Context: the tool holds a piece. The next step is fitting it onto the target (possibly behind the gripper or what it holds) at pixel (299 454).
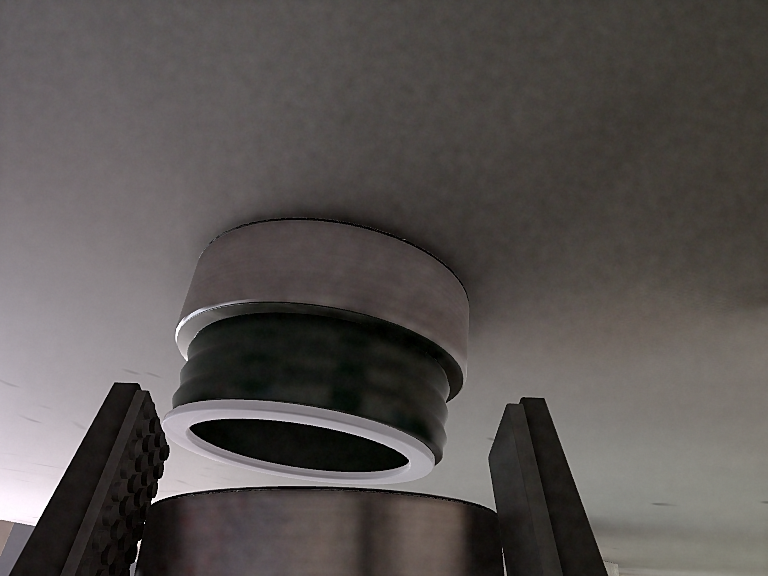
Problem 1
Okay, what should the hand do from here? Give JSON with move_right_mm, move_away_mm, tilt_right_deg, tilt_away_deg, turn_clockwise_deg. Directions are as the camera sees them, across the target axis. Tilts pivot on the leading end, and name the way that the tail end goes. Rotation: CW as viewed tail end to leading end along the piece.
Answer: {"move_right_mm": -8.0, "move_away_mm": 4.0, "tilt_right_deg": -6, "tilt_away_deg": 1, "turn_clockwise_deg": 0}
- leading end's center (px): (327, 517)
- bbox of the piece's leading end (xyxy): [149, 485, 498, 537]
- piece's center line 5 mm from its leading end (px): (326, 545)
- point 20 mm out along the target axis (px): (281, 555)
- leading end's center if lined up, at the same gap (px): (288, 514)
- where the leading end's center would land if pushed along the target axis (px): (337, 455)
